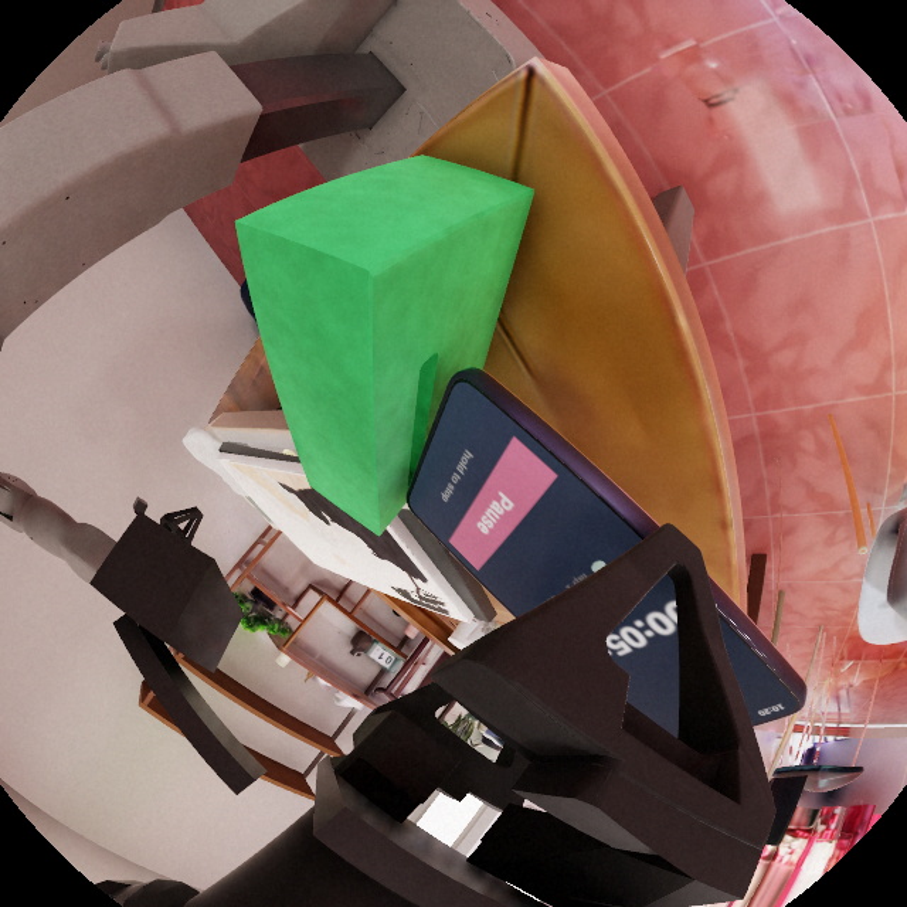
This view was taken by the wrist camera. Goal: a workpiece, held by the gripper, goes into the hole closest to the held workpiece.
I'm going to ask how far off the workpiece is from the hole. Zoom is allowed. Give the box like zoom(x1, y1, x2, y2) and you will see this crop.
zoom(250, 270, 700, 720)
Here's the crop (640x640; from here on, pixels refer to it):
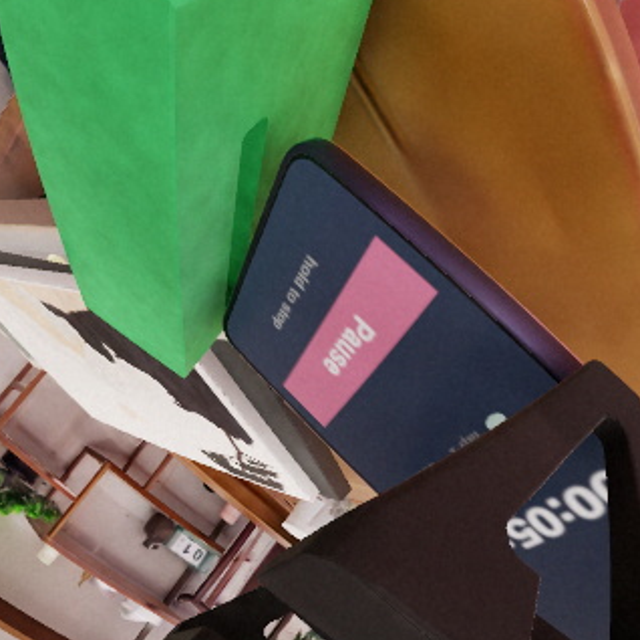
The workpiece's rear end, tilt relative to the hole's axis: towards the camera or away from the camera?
towards
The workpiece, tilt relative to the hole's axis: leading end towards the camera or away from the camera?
away
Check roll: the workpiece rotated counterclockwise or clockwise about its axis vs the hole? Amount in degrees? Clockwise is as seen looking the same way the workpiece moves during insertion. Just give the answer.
13° clockwise
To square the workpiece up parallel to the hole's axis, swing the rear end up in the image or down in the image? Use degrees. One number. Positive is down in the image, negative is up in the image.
-12
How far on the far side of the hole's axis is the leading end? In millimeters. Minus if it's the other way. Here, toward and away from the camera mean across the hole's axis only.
2.6
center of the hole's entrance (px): (241, 232)
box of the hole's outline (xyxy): [224, 116, 266, 312]
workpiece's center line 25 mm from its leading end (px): (323, 308)
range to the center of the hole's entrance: 14.4 cm
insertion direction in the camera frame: [-0.84, -0.52, 0.18]
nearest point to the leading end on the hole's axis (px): (255, 241)
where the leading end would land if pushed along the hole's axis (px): (243, 235)
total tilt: 14°
